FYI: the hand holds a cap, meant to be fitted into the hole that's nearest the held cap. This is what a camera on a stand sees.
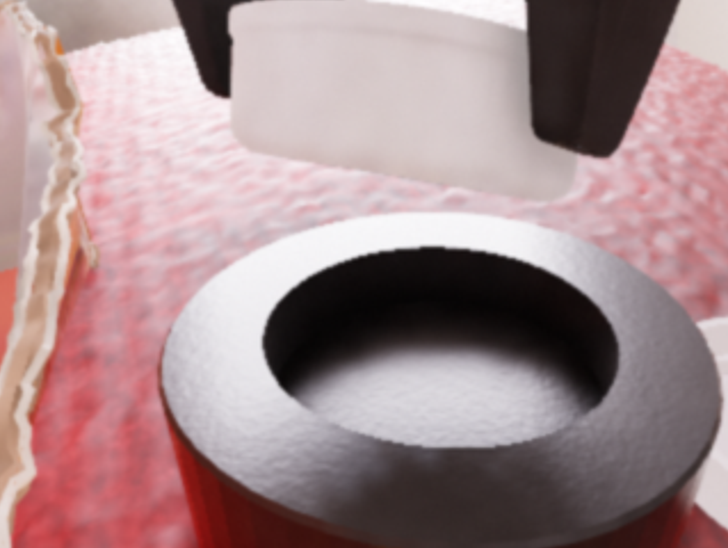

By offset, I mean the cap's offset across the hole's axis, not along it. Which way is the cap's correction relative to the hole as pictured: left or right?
Right

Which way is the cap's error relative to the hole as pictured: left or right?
Left

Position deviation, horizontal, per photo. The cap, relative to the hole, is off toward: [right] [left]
Left

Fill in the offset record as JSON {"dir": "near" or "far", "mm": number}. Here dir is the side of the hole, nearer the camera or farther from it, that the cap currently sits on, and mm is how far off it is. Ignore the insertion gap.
{"dir": "far", "mm": 2.6}

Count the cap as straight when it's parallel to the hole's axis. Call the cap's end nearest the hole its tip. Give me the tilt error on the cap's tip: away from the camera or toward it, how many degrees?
Toward the camera, 18°

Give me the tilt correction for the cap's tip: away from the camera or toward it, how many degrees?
Away from the camera, 18°

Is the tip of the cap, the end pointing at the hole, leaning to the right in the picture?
No

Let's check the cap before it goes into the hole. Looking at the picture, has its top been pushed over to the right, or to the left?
Right
